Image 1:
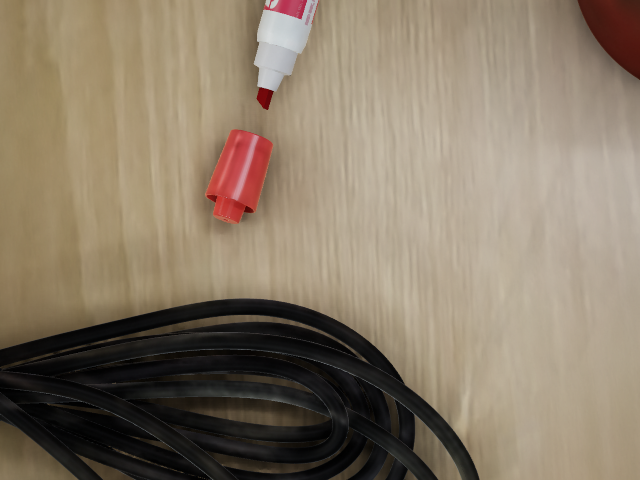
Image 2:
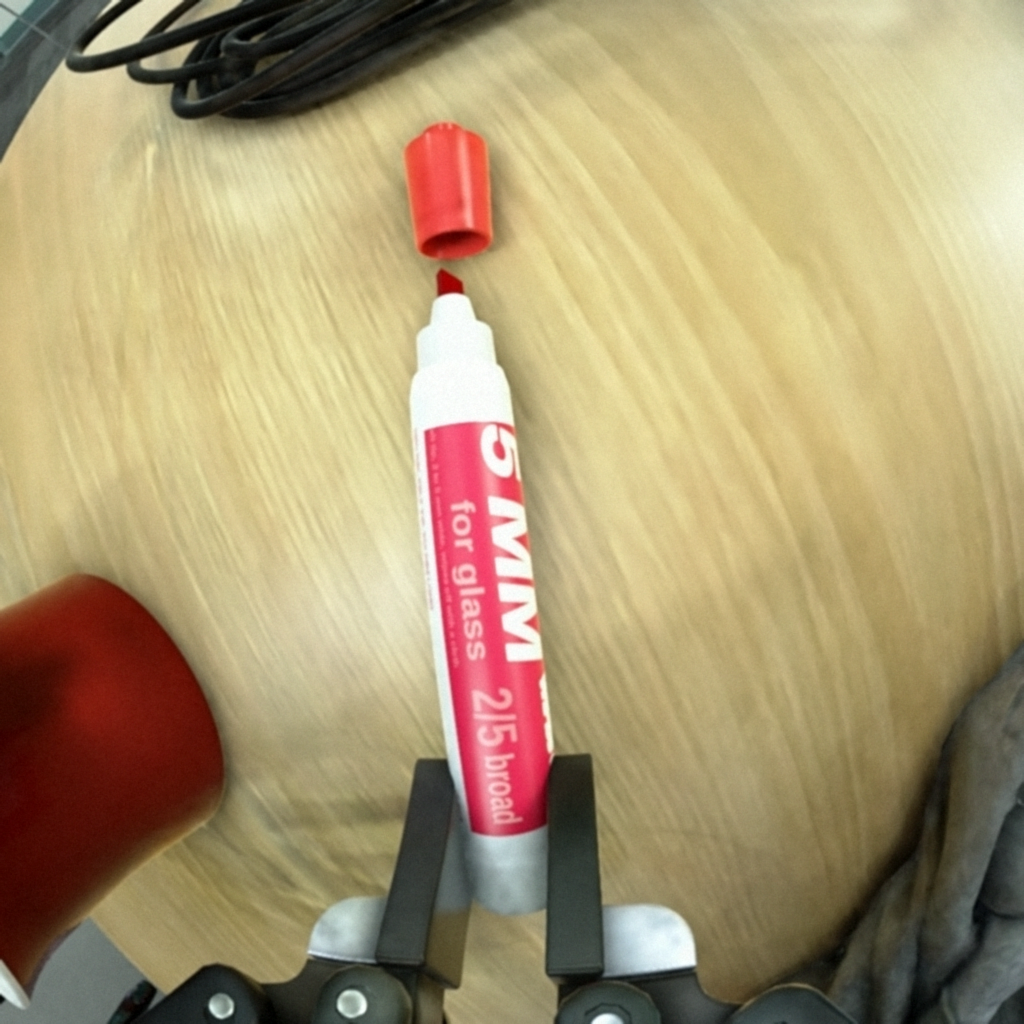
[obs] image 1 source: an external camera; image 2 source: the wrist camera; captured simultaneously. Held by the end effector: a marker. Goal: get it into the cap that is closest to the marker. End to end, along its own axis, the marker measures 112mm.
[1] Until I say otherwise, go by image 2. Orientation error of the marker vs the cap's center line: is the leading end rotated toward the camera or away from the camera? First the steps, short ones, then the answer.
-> If it were straight, the marker would be seen about 68° from end-on
It's seen about 58° from end-on
Its tail end leans 68 - 58 = 10° toward the camera, so its leading end points away from the camera
So: Away
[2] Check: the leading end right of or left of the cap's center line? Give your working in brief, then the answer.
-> Leading end at [444, 272], cap at [454, 245]
Gap along the axis ≈ 8.8 mm
Pushed straight in, it lands at [440, 229]
Its miss has a component of 11.9 px left
Scale that way ≈ 5.26 px/mm
Offset = 11.9 / 5.26 = 2.3 mm
So: Left
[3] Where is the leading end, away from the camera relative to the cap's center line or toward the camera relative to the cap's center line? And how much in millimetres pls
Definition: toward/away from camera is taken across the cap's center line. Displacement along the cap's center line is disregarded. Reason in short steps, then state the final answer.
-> Image 2: leading end at [444, 272], cap at [454, 245]
Image 1: leading end at [262, 108], cap at [252, 137]
Let g be the gap along the axis, d the offset away from image 2's camera, and s the offset to the right in image 2
s ≈ -2.3 mm
In image 2 it looks 4.8 mm out along the axis: 0.91 g + 0.42 d = 4.8
In image 1 it looks 10.1 mm out along the axis: 0.98 g - 0.18 d - 0.04 s = 10.1
Solving: g = 8.8 mm, d = -7.7 mm
So: Toward, 7.7 mm
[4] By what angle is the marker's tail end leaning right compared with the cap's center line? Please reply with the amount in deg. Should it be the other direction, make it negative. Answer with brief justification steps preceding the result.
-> Leading end at [444, 272]
50 mm back along its center line: [471, 553]
If it were straight, that would be at [474, 549]
The difference has a component of 3.1 px left
At about 6.01 px/mm, that's 3.1 / 6.01 = 0.5 mm
Its tail end leans asin(0.5 / 50) = 1° that way, so its leading end points right
So: -1
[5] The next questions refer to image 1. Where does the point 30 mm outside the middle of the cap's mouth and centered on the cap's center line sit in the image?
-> [279, 53]
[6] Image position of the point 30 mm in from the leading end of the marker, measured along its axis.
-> [288, 20]
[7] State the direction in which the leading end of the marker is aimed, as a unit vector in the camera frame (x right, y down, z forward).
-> [-0.28, 0.96, 0.04]
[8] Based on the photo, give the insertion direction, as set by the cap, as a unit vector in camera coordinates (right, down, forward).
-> [-0.30, 0.94, -0.13]
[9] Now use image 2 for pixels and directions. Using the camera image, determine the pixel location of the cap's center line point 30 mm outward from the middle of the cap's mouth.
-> [469, 390]
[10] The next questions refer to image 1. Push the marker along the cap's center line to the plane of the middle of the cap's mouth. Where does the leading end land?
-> [254, 133]
